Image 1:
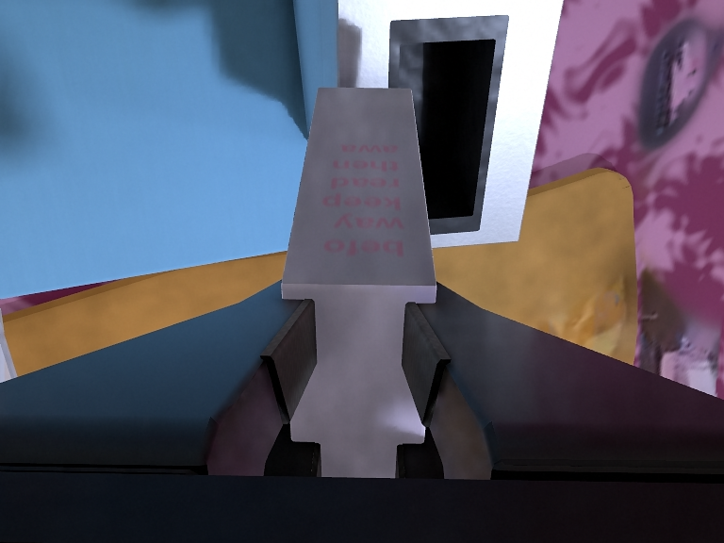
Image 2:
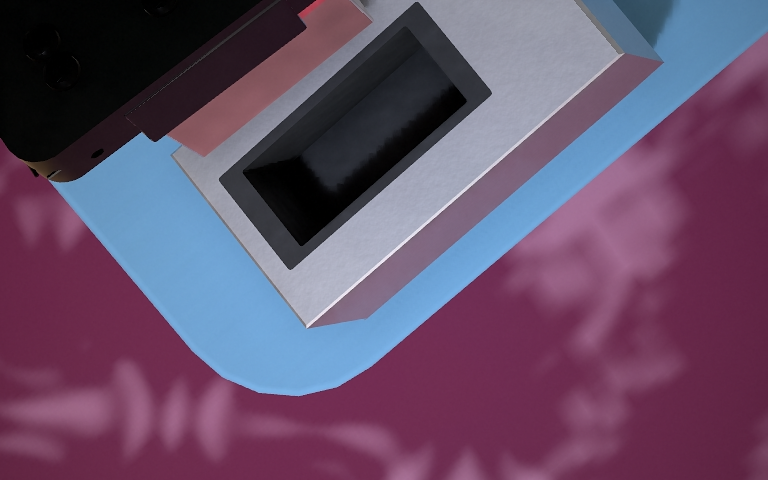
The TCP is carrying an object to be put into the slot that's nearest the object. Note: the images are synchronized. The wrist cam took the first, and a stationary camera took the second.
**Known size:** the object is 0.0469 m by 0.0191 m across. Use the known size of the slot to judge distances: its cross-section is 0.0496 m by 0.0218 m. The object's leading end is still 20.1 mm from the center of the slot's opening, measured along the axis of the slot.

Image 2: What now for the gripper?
Swing the object's rear end 11° down in the image, pivoting on its leading end. Move the object 15.4 mm down in the image and 15.0 mm toward the camera. Then push it straight in.
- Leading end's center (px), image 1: [363, 190]
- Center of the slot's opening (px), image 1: [440, 138]
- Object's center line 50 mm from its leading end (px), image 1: [360, 331]
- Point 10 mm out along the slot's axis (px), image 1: [448, 160]
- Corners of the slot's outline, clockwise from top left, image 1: [399, 43], [496, 38], [473, 215], [393, 222]
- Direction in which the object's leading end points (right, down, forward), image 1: [0.01, -0.56, 0.83]
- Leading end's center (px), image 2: [264, 56]
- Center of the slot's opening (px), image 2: [353, 137]
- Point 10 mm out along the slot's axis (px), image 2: [338, 136]
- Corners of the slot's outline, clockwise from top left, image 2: [241, 171], [405, 25], [467, 101], [301, 247]
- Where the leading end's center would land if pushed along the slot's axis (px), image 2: [294, 60]
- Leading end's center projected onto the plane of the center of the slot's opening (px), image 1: [352, 142]
